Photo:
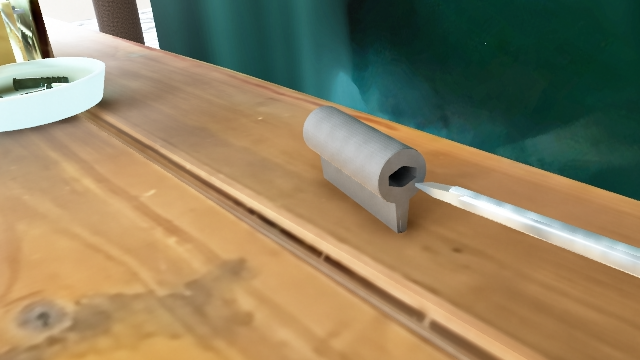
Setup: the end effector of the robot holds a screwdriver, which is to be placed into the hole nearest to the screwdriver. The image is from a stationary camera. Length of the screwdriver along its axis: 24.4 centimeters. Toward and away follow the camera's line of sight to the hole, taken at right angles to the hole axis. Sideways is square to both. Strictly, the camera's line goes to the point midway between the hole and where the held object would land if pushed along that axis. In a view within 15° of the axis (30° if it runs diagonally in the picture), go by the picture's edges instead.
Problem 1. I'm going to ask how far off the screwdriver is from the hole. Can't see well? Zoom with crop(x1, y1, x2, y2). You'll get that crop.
crop(370, 130, 490, 250)
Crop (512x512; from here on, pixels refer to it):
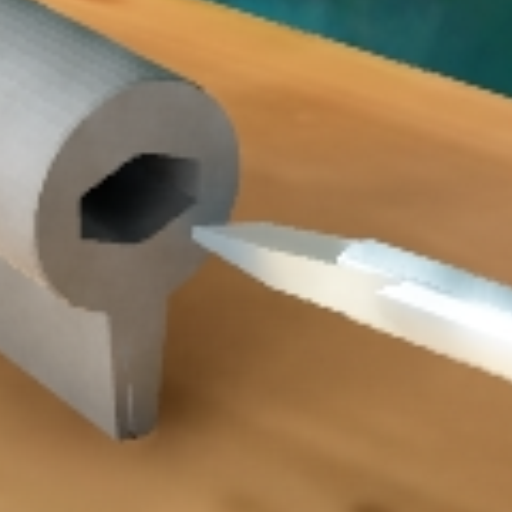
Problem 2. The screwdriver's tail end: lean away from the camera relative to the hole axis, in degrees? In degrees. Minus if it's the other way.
-6.1
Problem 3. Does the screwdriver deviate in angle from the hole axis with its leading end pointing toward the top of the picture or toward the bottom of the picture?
down
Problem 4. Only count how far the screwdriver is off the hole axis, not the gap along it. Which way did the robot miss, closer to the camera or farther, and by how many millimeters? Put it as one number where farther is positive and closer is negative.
+10 mm
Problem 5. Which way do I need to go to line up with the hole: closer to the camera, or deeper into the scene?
Closer to the camera.
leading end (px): [228, 230]
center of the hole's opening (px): [139, 199]
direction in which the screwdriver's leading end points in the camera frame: [-0.44, -0.22, 0.87]
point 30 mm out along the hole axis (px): [401, 358]
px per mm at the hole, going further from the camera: 9.5
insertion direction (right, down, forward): [-0.47, -0.36, 0.81]
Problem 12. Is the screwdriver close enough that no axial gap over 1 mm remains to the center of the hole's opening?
yes
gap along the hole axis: 0 mm
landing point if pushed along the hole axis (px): [225, 229]
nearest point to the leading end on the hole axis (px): [142, 200]
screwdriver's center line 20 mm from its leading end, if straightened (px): [397, 331]
